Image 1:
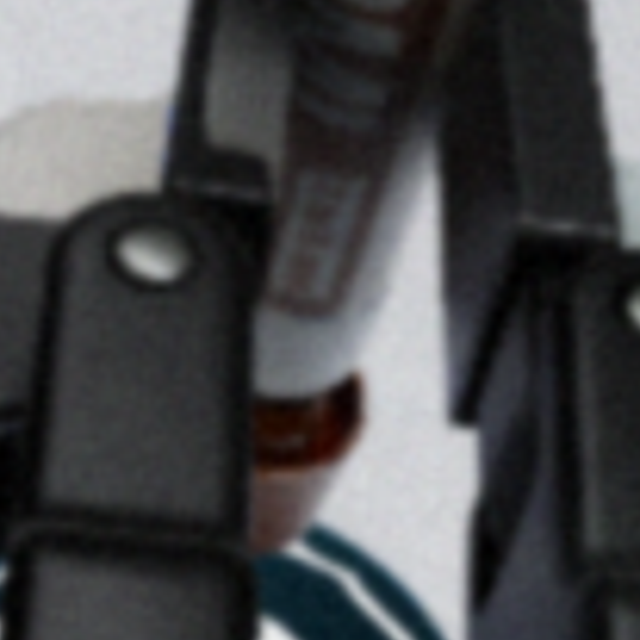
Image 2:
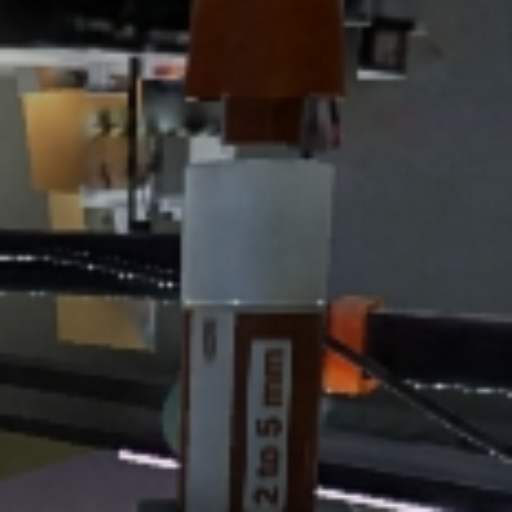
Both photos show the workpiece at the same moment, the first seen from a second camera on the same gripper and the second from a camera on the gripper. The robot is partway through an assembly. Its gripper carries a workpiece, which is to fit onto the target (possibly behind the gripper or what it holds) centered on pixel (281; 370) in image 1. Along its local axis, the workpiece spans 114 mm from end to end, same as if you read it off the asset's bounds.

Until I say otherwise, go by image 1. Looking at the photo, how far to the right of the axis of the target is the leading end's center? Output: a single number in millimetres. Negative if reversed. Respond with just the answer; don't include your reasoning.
-1.2

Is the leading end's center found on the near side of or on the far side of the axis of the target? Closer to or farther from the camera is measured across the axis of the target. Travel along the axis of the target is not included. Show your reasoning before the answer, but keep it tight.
Image 1: leading end at (281, 316), target at (281, 370)
Image 2: leading end at (258, 164), target at (262, 145)
Let g be the gap along the axis, d the offset away from image 1's camera, and s the offset to the right in image 1
s ≈ -1.2 mm
In image 1 it looks 5.2 mm out along the axis: 0.52 g + 0.85 d = 5.2
In image 2 it looks 2.3 mm out along the axis: 1.0 g - 0.01 d = 2.3
Solving: g = 2.3 mm, d = 4.7 mm
=> Far side

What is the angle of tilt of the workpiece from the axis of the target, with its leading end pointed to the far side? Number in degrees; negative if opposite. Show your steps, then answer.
If it were straight, the workpiece would be seen about 33° from end-on
It's seen about 28° from end-on
Its rear end leans 33 - 28 = 5° to the near side, so its leading end points to the far side
=> +5
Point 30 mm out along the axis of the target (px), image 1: (323, 194)
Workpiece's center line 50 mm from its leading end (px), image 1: (368, 24)
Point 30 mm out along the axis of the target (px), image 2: (253, 397)
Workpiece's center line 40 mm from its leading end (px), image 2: (246, 490)
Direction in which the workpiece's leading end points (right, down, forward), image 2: [0.01, -0.98, -0.18]
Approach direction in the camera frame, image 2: [-0.01, -0.96, -0.26]
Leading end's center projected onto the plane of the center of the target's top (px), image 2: (259, 144)
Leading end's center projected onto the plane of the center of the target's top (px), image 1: (278, 329)

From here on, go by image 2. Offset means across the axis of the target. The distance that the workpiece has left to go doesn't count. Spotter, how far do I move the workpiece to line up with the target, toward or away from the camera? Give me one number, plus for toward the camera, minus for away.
+4.8 mm
